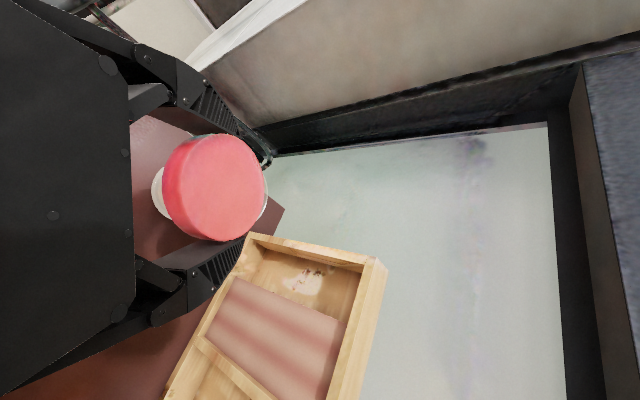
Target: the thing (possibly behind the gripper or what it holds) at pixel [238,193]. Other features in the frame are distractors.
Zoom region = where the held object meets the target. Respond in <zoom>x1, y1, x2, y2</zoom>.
<zoom>0, 0, 360, 360</zoom>
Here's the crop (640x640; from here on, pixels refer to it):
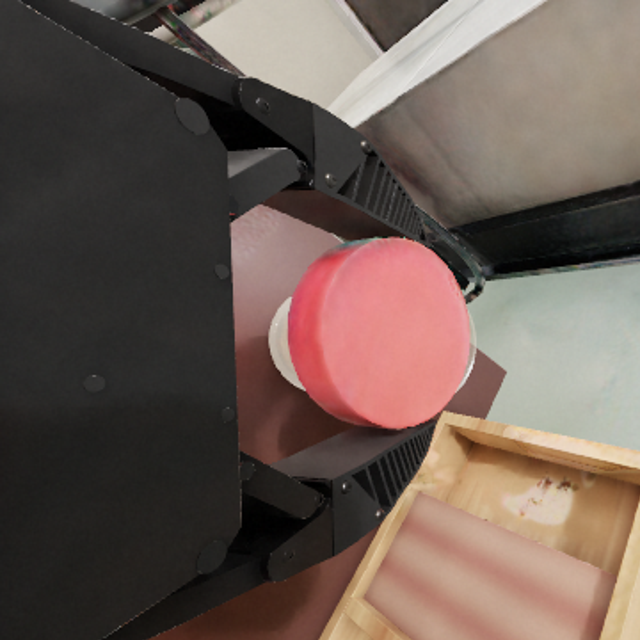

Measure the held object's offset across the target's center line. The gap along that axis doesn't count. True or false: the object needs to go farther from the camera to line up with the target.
True

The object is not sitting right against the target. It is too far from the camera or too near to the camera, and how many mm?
Too near to the camera, by 32 mm.

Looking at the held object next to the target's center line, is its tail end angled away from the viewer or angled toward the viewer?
away

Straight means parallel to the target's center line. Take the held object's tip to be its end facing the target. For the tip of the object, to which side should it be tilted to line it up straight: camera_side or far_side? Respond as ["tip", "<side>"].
["tip", "far_side"]
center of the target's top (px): (424, 343)
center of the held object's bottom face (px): (382, 334)
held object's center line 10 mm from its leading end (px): (400, 333)
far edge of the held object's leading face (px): (444, 336)
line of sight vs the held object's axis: 41°
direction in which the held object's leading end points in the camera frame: [-0.91, -0.02, 0.41]
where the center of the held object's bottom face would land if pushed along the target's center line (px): (357, 333)
